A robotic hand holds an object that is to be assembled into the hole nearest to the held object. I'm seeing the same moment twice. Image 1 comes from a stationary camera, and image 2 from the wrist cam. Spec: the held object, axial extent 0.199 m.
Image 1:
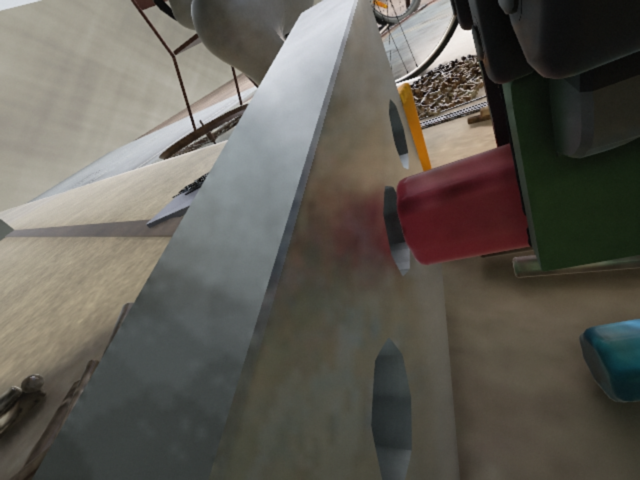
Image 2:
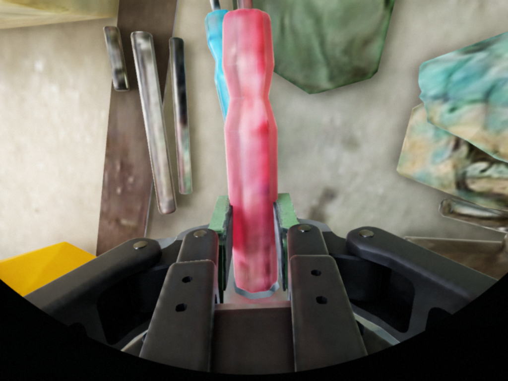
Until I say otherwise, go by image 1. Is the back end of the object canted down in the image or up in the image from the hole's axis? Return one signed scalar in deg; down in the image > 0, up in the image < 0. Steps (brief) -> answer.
Leading end at (408, 223)
20 mm back along its center line: (492, 201)
If it were straight, that would be at (493, 207)
The difference has a component of 5.9 px up in the image
At about 4.26 px/mm, that's 5.9 / 4.26 = 1.4 mm
Its back end leans asin(1.4 / 20) = 4° that way, so its leading end points down in the image
Answer: -4
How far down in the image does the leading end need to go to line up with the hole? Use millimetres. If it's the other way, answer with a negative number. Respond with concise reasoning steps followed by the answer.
Leading end at (408, 223), hole at (397, 229)
Gap along the axis ≈ 3.1 mm
Pushed straight in, it lands at (396, 225)
Its miss has a component of 4.4 px up in the image
Scale that way ≈ 3.7 px/mm
Offset = 4.4 / 3.7 = 1.2 mm
Answer: 1.2
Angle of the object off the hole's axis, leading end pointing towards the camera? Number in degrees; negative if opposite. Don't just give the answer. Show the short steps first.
If it were straight, the object would be seen about 79° from end-on
It's seen about 78° from end-on
Its back end leans 79 - 78 = 1° closer to the camera, so its leading end points farther from the camera
Answer: -1
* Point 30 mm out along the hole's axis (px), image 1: (528, 206)
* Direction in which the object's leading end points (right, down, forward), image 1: [-0.85, 0.23, 0.47]
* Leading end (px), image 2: (256, 280)
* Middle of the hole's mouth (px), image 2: (256, 284)
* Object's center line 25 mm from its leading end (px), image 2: (254, 239)
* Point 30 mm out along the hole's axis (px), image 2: (254, 233)
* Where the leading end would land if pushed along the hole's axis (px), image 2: (256, 286)
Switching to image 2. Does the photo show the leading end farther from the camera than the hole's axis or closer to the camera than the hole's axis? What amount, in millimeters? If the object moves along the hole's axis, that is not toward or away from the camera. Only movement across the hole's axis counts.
1.6 mm closer
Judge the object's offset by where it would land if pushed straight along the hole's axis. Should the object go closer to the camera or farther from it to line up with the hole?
Farther
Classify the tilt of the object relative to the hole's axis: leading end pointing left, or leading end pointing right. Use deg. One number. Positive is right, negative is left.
1
